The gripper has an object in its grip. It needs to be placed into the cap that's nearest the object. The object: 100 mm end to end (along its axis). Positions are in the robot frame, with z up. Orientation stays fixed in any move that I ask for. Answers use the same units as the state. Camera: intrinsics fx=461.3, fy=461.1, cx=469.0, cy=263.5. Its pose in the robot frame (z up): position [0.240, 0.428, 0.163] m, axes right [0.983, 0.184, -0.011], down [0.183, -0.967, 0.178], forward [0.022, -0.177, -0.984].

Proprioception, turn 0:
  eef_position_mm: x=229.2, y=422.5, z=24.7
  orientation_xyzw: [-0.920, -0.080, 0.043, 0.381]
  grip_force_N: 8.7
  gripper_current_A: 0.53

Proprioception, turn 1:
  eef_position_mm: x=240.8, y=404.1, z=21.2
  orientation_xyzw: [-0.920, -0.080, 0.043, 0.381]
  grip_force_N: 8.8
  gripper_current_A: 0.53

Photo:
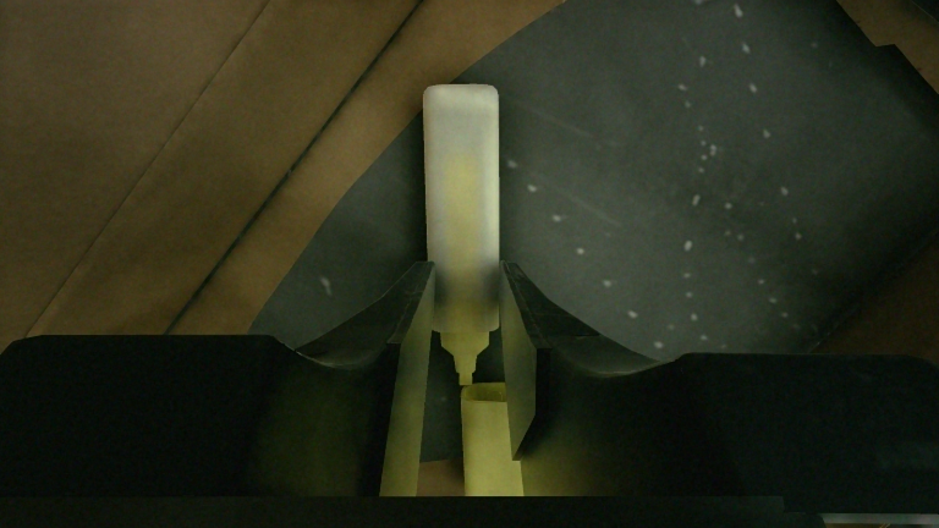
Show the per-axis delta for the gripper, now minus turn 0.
x=11.6, y=-18.4, z=-3.5
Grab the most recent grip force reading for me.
8.8 N
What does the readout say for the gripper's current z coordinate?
21.2 mm
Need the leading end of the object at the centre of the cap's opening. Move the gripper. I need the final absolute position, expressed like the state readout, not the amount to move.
x=251.1, y=404.1, z=23.0
